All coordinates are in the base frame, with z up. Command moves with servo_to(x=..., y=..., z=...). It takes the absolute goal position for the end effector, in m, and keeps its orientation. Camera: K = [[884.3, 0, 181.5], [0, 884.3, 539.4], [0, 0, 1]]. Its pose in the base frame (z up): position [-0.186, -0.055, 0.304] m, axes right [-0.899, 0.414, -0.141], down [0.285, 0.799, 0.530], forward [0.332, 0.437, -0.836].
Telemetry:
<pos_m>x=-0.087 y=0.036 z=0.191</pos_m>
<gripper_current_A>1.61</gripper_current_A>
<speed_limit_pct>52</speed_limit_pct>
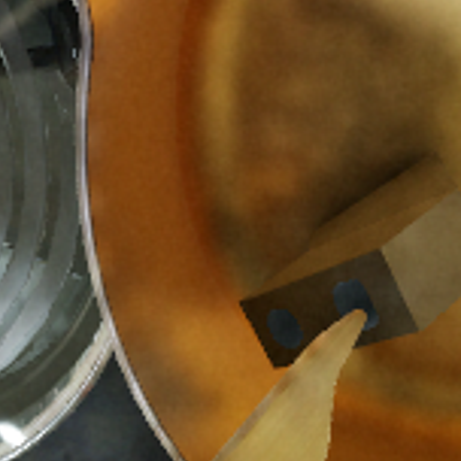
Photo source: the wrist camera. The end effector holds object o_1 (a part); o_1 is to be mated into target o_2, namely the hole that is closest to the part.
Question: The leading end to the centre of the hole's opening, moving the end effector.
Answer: servo_to(x=-0.086, y=0.035, z=0.184)
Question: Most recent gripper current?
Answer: 1.61 A
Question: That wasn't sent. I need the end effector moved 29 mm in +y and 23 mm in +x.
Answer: servo_to(x=-0.064, y=0.065, z=0.191)
